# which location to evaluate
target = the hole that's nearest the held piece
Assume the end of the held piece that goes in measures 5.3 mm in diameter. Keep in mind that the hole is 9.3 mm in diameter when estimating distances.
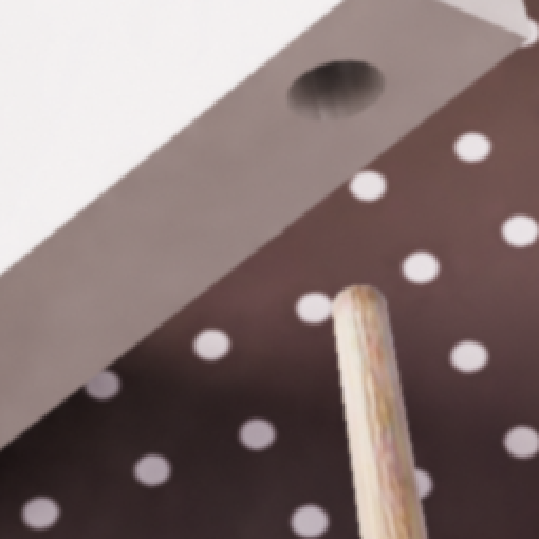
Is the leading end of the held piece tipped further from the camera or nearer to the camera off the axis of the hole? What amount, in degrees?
Further, 8 deg
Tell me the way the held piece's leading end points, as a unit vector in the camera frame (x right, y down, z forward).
[-0.14, -0.71, 0.69]
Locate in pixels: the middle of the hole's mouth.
(335,90)
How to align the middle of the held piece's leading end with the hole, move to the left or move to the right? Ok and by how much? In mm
Right, 2.6 mm
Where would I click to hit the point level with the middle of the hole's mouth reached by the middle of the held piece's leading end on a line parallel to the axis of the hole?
(304,77)
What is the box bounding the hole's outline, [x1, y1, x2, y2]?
[287, 60, 384, 121]
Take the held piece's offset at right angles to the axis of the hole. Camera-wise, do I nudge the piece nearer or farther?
farther
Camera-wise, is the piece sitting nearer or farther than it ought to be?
nearer
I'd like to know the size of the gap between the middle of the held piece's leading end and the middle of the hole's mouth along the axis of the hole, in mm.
25.0 mm
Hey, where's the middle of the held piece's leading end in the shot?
(358,300)
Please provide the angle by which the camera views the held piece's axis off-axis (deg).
50 deg
